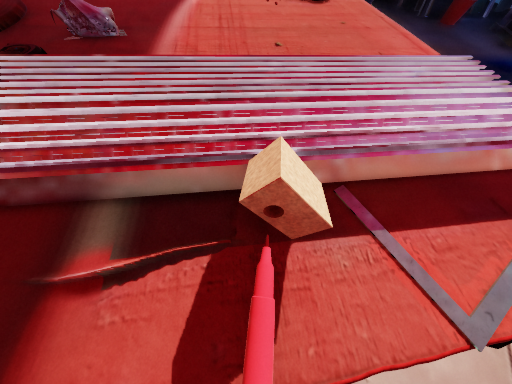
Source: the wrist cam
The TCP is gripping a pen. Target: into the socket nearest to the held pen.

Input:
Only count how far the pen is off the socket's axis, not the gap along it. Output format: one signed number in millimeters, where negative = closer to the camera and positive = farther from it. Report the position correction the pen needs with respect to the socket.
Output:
7
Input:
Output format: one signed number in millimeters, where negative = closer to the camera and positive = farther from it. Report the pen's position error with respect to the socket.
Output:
-7
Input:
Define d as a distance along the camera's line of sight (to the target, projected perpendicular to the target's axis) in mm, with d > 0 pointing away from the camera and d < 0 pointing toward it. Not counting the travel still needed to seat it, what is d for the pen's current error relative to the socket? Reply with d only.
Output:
-7
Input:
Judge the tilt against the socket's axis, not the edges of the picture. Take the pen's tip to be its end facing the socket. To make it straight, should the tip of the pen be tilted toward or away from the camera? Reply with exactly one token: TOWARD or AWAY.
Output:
AWAY
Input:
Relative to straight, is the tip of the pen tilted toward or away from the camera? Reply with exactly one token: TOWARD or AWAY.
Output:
TOWARD
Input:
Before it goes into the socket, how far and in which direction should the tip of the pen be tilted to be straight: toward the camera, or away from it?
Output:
5° away from the camera
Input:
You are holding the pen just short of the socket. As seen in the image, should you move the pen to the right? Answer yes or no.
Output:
Yes
